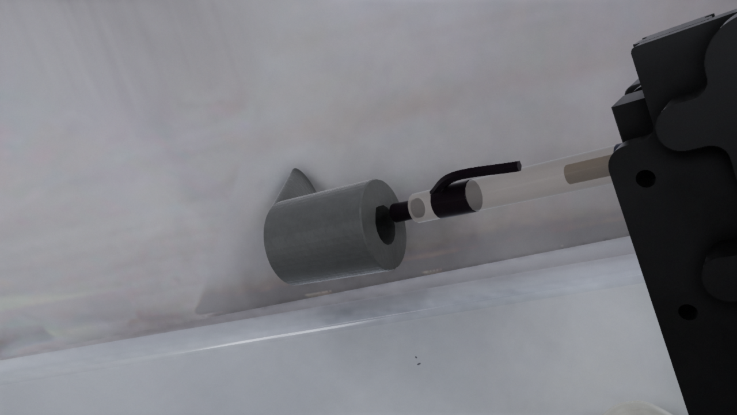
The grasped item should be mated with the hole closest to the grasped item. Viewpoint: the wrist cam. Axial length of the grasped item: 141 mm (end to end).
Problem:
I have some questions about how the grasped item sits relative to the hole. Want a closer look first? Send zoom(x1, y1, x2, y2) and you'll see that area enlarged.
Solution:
zoom(360, 140, 510, 290)
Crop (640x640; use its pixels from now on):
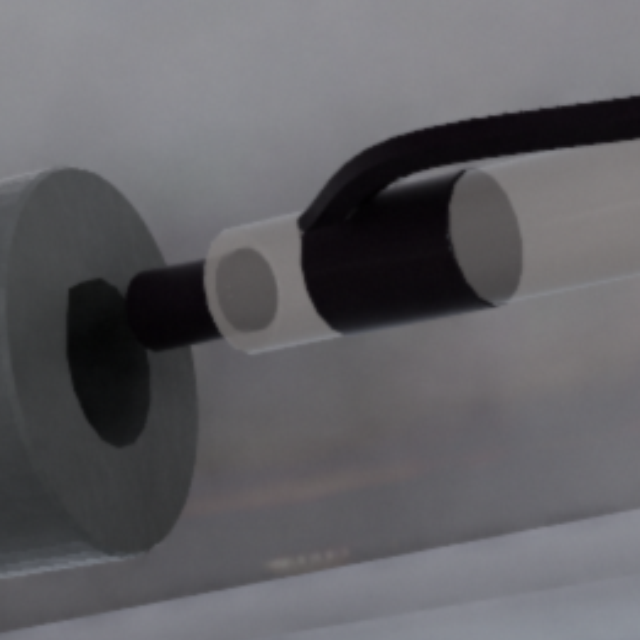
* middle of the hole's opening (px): [107, 358]
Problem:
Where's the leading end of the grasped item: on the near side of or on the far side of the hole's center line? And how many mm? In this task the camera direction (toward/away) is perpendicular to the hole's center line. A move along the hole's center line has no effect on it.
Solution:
far side, 3.2 mm
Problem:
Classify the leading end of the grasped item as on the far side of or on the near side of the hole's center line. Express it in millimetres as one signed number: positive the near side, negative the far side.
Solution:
-3.2
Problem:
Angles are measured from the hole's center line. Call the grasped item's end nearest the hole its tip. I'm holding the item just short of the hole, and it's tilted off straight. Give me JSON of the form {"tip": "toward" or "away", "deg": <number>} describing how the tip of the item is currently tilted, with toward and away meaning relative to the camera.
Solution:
{"tip": "away", "deg": 11}
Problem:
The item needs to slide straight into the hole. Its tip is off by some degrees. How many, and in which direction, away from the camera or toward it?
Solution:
11 degrees, away from the camera.
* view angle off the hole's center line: 63°
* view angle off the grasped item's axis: 53°
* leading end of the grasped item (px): [149, 311]
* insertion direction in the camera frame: [-0.86, 0.18, 0.48]
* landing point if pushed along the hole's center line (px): [116, 318]
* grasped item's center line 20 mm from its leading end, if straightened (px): [362, 267]
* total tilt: 11°
